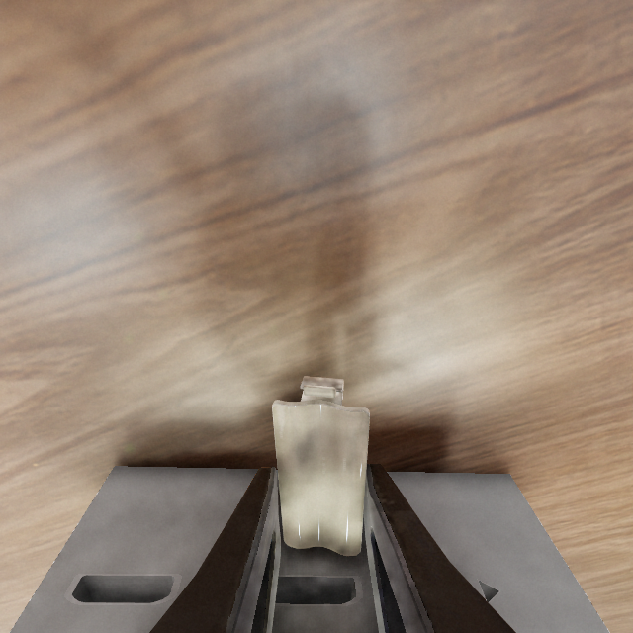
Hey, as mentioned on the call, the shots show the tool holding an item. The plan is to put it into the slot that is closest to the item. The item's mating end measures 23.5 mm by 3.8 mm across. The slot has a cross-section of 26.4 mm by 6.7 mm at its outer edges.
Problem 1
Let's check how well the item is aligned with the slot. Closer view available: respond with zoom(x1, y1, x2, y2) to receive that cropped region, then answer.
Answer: zoom(140, 323, 450, 633)
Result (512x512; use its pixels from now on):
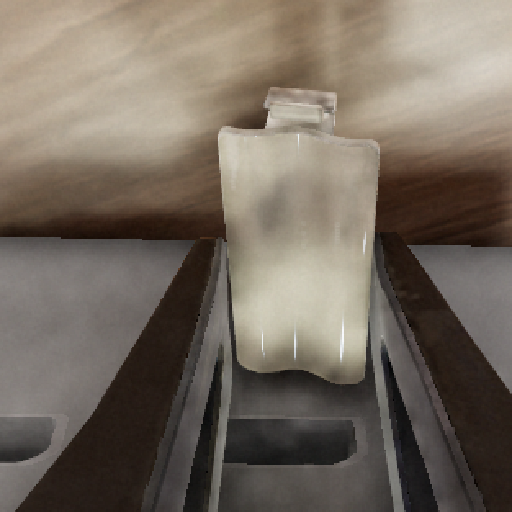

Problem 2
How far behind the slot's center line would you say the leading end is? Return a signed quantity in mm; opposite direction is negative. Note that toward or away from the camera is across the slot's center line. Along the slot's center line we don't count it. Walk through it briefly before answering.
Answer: Leading end at (300, 374), slot at (279, 440)
Gap along the axis ≈ 2.6 mm
Pushed straight in, it lands at (299, 382)
Its miss has a component of 60.0 px away from the viewer
Scale that way ≈ 6.09 px/mm
Offset = 60.0 / 6.09 = 9.9 mm
=> +9.9

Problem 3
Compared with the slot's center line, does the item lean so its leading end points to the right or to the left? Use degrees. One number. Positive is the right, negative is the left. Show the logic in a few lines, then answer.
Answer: Leading end at (300, 374)
50 mm back along its center line: (298, 167)
If it were straight, that would be at (319, 167)
The difference has a component of 20.9 px to the left
At about 6.75 px/mm, that's 20.9 / 6.75 = 3.1 mm
Its back end leans asin(3.1 / 50) = 4° that way, so its leading end points to the right
=> +4

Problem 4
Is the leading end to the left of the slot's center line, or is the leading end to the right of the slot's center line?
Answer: Right

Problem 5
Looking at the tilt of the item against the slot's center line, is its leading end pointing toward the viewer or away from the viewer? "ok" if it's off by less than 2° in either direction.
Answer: ok

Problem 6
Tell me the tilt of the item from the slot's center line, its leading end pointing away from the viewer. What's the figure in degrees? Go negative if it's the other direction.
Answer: 0

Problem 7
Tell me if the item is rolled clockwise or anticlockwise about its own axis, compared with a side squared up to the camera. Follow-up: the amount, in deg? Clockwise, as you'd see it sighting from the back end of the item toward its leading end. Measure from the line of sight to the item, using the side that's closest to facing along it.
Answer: Clockwise, 9°

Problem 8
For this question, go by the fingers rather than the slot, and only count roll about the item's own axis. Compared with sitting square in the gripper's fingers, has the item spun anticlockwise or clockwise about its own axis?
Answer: Clockwise

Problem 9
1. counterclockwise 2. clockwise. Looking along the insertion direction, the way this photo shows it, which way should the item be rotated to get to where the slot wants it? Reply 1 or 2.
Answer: 1

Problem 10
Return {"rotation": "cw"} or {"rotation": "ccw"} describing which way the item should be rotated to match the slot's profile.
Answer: {"rotation": "ccw"}

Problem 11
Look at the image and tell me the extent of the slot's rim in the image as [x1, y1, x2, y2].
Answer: [201, 418, 356, 464]

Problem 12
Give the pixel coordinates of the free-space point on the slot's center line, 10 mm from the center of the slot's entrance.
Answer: (282, 406)

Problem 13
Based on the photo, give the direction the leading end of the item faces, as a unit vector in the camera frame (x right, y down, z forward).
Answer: [0.01, 0.90, 0.43]
